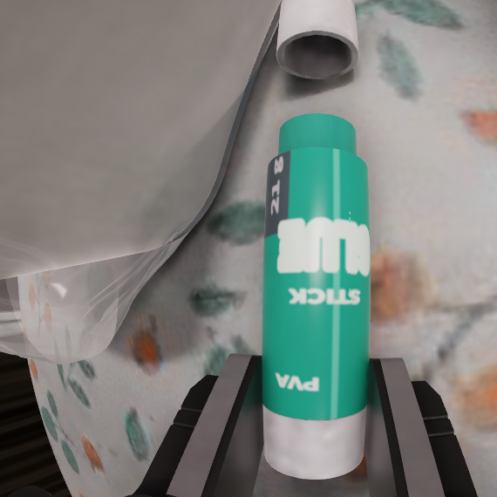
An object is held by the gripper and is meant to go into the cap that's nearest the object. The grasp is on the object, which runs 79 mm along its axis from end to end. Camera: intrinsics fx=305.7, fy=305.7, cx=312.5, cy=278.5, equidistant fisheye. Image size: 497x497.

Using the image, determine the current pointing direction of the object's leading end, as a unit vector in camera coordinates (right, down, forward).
[0.01, -1.00, 0.07]
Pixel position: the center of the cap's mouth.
(317, 57)
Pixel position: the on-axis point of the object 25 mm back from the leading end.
(316, 228)
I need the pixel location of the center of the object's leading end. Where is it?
(317, 133)
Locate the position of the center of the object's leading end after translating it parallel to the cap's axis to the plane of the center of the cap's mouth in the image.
(318, 51)
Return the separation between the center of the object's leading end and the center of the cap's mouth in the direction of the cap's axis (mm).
28
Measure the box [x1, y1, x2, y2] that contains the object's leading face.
[279, 112, 356, 151]
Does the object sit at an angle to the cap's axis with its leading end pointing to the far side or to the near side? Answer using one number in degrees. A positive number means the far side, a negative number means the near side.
6
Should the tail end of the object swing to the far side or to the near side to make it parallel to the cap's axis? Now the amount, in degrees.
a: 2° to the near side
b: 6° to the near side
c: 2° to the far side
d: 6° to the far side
d
